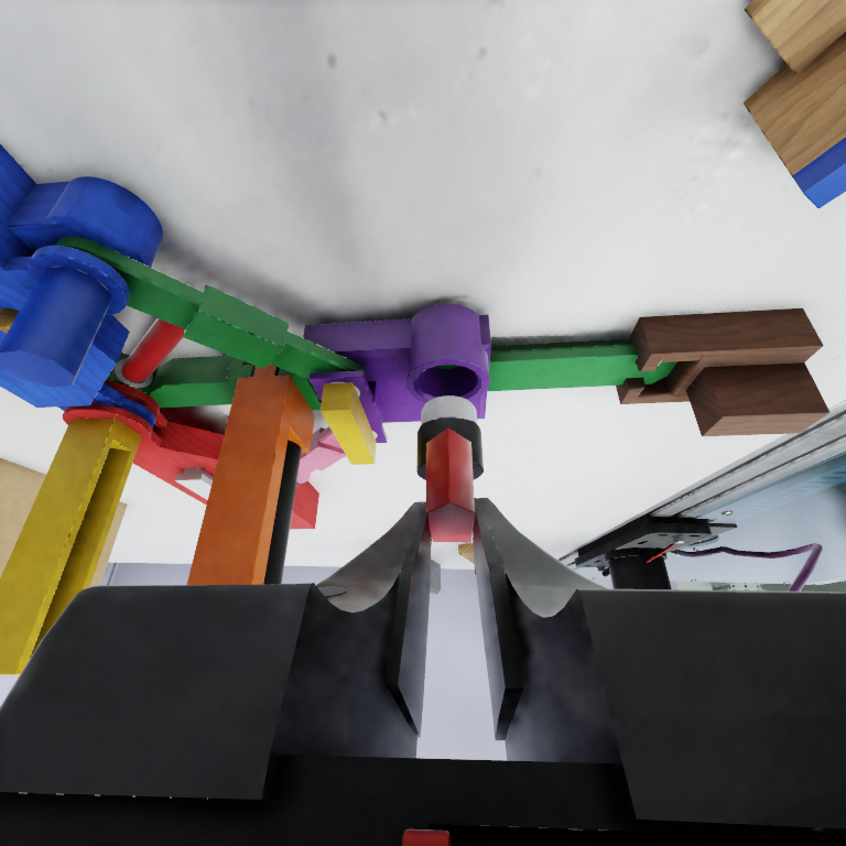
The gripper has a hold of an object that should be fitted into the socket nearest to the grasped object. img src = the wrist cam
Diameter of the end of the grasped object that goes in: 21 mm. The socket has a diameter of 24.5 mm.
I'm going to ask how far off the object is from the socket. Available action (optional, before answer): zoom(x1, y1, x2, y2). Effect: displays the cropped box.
zoom(250, 270, 560, 580)
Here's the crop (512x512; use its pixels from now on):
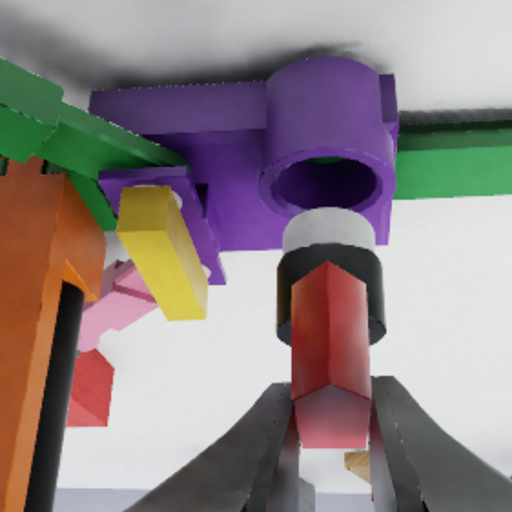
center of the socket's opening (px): (326, 189)
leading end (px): (328, 227)
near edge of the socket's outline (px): (325, 157)
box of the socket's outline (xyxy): [272, 158, 380, 217]
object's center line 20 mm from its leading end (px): (330, 306)
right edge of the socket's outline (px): (381, 188)
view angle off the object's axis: 60 deg
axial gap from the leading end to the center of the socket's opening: 13.0 mm
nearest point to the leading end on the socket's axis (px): (328, 235)
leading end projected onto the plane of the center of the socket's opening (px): (326, 181)
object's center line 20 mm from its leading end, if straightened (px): (330, 306)
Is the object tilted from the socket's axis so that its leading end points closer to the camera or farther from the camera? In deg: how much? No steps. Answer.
0 deg
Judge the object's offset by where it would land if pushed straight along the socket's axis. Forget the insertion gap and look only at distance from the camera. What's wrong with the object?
Too close to the camera.
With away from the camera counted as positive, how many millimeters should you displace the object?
3.7 mm
